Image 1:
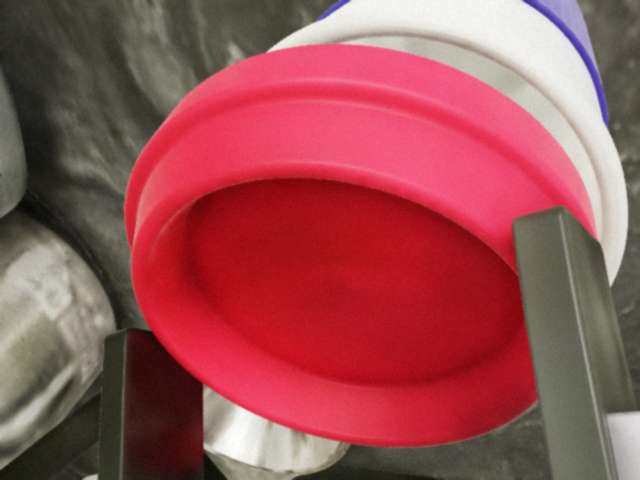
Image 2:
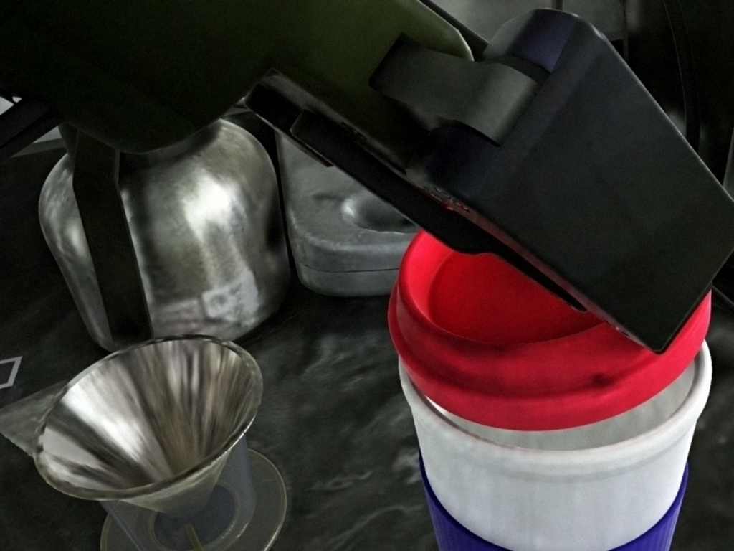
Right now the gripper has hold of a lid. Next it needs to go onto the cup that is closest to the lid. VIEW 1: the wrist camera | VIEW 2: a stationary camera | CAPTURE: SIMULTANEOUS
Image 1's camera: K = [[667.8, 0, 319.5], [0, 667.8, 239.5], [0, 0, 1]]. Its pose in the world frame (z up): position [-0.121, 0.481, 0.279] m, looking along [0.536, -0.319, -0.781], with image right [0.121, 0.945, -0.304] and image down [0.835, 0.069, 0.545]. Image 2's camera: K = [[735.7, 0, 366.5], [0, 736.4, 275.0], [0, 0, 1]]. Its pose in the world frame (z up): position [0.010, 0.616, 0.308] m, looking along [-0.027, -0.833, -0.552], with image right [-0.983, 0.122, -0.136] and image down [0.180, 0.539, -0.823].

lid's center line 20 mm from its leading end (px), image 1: [337, 322]
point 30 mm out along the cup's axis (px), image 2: [547, 260]
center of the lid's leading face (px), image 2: [544, 309]
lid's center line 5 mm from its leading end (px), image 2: [541, 296]
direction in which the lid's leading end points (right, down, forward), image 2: [0.30, 0.75, 0.59]
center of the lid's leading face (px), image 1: [358, 246]
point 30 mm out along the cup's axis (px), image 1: [359, 319]
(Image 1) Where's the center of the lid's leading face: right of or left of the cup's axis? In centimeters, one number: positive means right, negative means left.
-0.6
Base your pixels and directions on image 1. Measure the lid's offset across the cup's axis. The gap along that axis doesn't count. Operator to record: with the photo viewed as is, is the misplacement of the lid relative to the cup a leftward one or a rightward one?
Leftward
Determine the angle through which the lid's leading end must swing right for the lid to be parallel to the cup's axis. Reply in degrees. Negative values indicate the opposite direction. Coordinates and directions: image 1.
+7
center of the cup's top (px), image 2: [547, 344]
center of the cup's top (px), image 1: [396, 229]
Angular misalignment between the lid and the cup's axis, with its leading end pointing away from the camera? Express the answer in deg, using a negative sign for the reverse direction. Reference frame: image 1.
-8
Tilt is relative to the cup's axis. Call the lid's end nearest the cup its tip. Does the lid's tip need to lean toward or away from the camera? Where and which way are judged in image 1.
It needs to lean away from the camera.
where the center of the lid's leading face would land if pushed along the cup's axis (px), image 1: [368, 223]
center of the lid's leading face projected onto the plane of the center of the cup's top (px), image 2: [544, 332]
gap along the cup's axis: 0.9 cm
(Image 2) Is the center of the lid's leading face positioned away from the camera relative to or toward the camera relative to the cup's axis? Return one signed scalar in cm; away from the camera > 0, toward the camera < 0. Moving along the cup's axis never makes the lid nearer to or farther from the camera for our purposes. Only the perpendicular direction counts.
+0.6
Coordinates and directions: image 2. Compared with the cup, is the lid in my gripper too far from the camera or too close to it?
It's too far from the camera.
